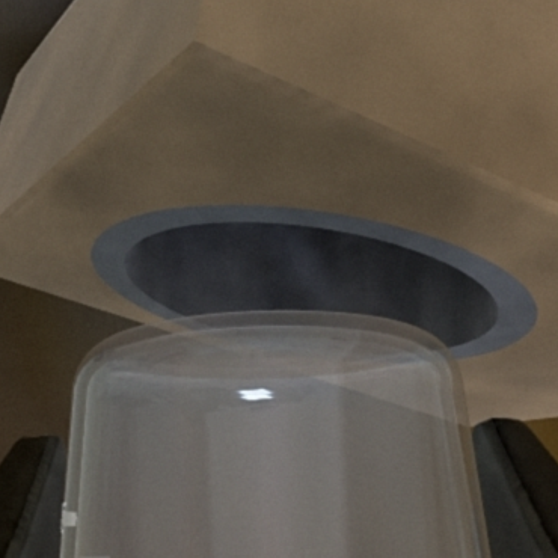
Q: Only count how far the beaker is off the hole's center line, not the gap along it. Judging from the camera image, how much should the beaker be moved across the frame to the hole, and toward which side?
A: 4.0 mm toward the right

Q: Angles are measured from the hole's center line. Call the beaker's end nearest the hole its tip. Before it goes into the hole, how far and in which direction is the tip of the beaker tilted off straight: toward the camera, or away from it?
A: 5° toward the camera

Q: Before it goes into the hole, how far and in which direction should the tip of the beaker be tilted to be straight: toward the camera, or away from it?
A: 5° away from the camera

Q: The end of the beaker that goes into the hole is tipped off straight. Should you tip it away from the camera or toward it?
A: away

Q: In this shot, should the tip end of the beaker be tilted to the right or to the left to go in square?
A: It should be tilted to the right.

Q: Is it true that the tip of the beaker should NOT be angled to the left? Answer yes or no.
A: yes

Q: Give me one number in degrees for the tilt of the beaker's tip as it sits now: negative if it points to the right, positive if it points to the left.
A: +10°
